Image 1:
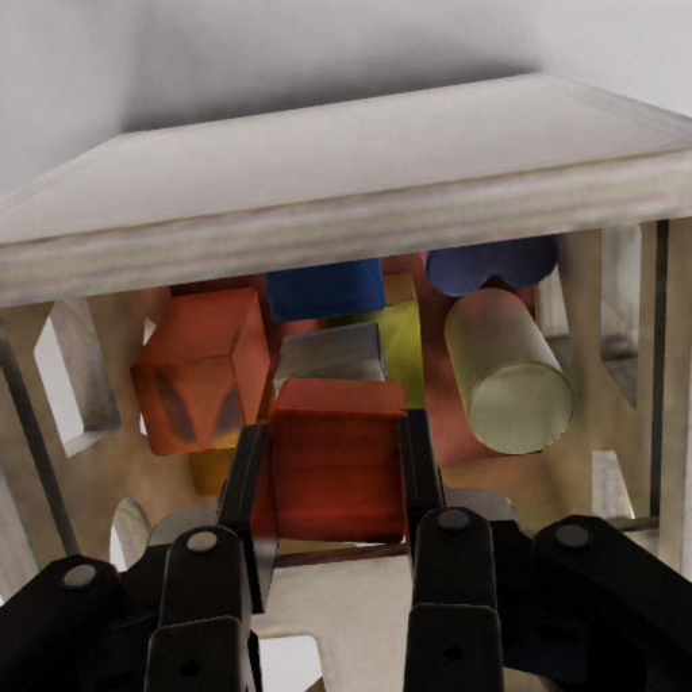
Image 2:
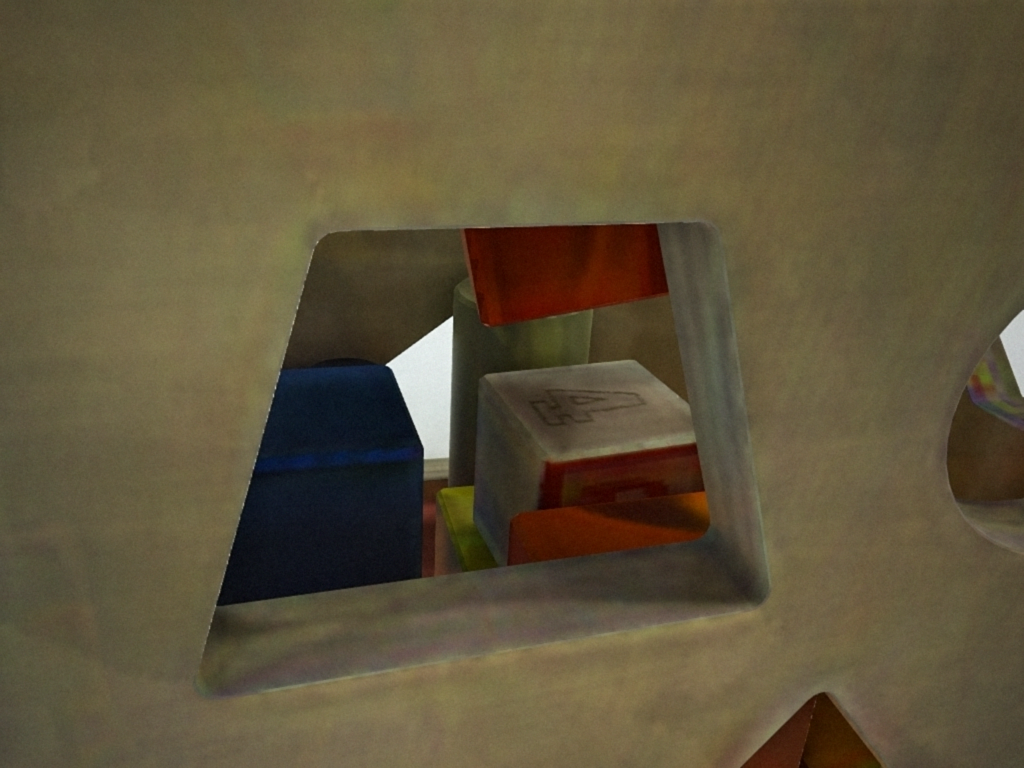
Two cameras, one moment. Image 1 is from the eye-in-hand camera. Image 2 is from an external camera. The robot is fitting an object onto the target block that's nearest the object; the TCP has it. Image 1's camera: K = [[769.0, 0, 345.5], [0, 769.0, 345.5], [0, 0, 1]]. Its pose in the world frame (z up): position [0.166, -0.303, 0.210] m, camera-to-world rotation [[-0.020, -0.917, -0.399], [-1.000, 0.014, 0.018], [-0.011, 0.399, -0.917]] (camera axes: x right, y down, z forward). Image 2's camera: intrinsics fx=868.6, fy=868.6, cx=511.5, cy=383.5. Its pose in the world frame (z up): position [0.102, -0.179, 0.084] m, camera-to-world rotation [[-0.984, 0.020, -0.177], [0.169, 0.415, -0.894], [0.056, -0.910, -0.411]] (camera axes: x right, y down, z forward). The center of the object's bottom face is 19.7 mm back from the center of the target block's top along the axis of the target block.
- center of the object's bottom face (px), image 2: (570, 276)
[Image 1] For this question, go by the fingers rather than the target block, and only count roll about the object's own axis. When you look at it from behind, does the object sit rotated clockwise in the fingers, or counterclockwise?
clockwise
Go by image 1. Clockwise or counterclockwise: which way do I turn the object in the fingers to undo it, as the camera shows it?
counterclockwise
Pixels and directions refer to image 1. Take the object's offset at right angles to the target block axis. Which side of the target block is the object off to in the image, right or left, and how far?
Right, 3 mm
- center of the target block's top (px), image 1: (332, 398)
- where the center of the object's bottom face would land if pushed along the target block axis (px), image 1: (343, 398)
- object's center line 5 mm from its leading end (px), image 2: (566, 243)
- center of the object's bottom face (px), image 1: (341, 436)
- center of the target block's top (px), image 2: (563, 405)
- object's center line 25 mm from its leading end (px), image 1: (338, 473)
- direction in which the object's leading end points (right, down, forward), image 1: [0.03, -0.20, 0.98]
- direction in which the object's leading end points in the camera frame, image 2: [0.14, 0.88, 0.45]
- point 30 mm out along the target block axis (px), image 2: (580, 211)
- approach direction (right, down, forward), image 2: [-0.06, 0.91, 0.41]
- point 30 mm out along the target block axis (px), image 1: (328, 458)
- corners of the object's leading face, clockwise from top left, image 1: (283, 376), (404, 380), (398, 493), (281, 489)
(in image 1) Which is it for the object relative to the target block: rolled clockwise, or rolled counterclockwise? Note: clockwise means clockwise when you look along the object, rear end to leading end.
clockwise
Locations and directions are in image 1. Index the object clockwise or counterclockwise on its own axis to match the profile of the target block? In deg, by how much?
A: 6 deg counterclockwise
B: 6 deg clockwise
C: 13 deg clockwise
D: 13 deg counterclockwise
D
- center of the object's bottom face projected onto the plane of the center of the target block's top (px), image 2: (559, 397)
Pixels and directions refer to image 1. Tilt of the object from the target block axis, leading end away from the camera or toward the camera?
away
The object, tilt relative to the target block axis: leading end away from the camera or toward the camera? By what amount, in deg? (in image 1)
away, 12 deg
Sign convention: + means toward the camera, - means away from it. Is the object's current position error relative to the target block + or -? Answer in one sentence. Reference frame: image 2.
The error is -.
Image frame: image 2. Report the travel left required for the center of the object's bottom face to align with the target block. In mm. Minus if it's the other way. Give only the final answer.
-1
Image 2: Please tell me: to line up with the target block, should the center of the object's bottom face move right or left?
right
